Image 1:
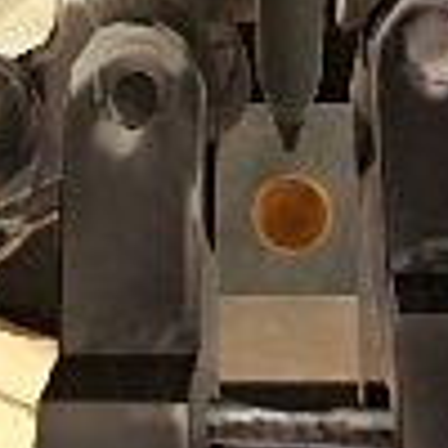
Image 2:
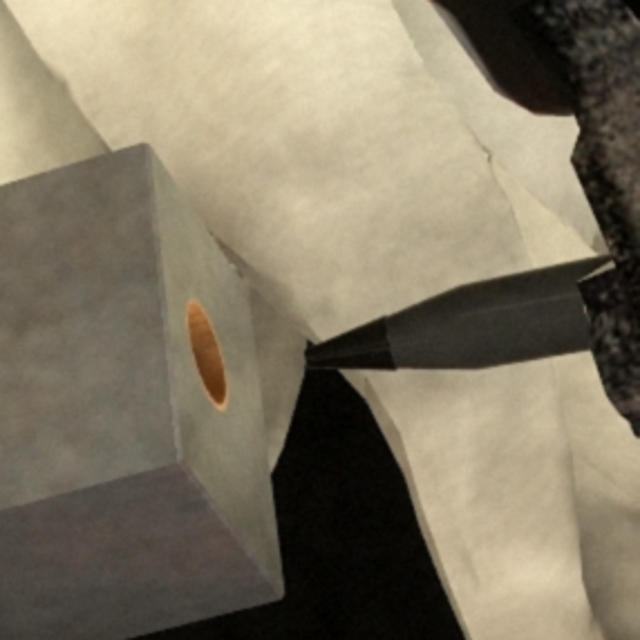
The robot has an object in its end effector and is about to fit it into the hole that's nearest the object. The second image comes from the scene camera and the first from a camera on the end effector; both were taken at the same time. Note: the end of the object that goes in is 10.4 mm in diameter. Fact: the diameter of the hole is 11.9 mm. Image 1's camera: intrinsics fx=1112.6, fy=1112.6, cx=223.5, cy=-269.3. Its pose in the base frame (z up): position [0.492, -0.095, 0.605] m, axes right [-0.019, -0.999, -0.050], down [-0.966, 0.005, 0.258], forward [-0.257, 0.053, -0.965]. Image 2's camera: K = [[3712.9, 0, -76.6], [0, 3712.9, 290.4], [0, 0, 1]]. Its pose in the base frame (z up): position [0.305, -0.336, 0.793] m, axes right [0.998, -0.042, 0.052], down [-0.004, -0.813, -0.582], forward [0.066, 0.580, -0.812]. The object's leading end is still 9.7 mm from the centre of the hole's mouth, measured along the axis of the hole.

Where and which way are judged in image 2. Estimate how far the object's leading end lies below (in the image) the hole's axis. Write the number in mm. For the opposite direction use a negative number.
3.6
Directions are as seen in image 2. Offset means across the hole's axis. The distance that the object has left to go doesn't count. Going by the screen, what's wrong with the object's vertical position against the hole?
It's low
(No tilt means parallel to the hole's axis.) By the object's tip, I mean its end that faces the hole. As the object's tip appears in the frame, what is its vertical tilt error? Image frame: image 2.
Tip tilted up
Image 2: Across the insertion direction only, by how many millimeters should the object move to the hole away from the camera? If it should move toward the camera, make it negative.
-5.7 mm
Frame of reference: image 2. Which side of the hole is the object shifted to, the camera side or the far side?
The far side, 5.7 mm.
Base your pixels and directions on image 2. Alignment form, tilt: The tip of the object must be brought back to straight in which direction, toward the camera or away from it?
The tip must be brought back 7° away from the camera.
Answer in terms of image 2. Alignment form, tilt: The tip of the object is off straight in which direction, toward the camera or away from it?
The tip is off straight by 7° toward the camera.
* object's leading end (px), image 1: (289, 147)
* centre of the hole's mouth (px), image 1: (292, 213)
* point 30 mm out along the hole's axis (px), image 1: (292, 123)
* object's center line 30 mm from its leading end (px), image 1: (289, 24)
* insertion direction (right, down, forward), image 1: [0.04, 0.74, 0.67]
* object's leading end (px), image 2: (306, 359)
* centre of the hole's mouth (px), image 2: (207, 354)
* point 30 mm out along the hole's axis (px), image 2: (457, 284)
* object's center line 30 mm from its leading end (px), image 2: (564, 308)
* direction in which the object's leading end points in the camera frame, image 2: [-0.96, 0.19, 0.20]
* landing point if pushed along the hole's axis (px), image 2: (227, 381)
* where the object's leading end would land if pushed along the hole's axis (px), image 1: (289, 174)
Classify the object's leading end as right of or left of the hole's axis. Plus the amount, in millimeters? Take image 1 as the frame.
left, 0.4 mm
